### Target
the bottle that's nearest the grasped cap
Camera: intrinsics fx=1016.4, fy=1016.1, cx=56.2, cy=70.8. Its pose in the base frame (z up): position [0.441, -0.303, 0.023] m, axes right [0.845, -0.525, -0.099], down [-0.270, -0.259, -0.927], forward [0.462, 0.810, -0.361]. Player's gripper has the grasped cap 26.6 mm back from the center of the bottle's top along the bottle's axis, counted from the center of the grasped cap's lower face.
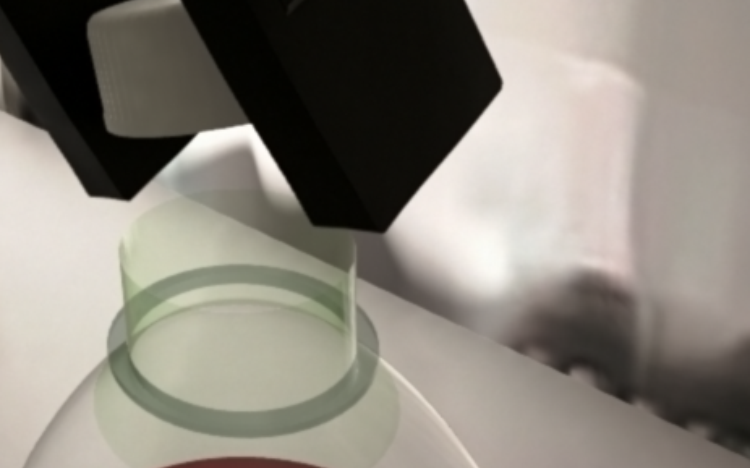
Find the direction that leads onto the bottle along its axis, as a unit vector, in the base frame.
[0.00, 0.00, -1.00]

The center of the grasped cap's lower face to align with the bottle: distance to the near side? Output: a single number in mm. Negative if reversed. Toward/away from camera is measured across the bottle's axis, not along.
2

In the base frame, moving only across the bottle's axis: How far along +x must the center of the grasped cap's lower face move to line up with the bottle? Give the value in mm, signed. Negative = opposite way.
-2

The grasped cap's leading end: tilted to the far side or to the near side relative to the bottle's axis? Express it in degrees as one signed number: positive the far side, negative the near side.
-13.3

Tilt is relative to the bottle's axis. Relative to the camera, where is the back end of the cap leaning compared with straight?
Away from the camera

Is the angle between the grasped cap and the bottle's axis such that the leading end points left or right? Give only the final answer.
Right

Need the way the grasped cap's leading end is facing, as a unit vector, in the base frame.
[-0.02, -0.28, -0.96]

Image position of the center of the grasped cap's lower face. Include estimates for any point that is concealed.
(243, 97)

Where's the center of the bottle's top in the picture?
(239, 334)

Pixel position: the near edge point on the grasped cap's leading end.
(239, 126)

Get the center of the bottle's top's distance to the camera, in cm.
11.3 cm

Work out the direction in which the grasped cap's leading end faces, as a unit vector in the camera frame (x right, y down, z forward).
[0.23, 0.97, 0.11]

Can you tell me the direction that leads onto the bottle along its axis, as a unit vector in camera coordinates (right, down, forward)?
[0.10, 0.93, 0.36]

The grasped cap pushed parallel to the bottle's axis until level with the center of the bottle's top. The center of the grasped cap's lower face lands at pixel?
(251, 324)

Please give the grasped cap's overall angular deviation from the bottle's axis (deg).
16.4°
